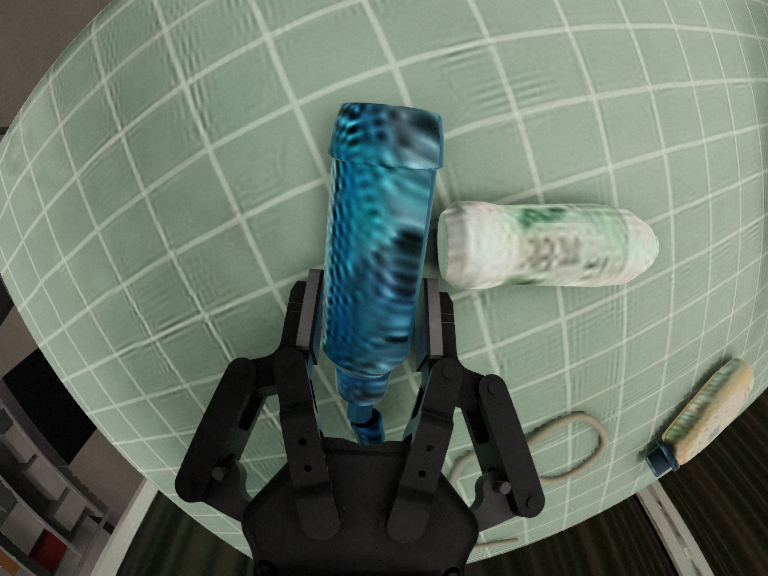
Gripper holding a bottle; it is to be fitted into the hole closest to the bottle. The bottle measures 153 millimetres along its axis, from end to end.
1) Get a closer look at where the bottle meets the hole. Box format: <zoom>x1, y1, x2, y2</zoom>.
<zoom>310, 350, 420, 460</zoom>
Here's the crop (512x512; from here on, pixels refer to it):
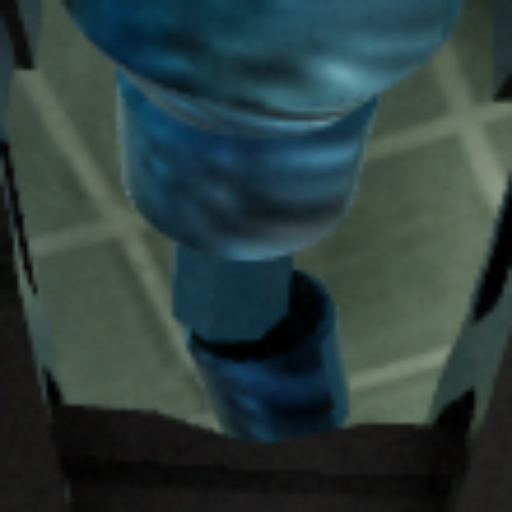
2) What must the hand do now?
Tilt the bottle's back end 14° left and 9° away from the camera, pivoting on its leading end. Move the bottle 3 mm right. Then guide it straight in.
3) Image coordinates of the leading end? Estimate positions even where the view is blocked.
(227, 298)
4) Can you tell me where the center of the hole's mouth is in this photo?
(256, 312)
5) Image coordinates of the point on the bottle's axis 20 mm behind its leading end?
(238, 184)
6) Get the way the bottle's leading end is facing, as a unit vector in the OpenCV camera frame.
[-0.11, 0.88, 0.47]
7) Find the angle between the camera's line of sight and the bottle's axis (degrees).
40°
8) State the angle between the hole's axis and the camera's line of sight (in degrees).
47°
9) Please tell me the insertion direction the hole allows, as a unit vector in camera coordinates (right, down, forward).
[0.16, 0.91, 0.38]
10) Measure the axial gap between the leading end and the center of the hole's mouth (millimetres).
3 mm
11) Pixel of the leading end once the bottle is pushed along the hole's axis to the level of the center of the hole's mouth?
(232, 316)
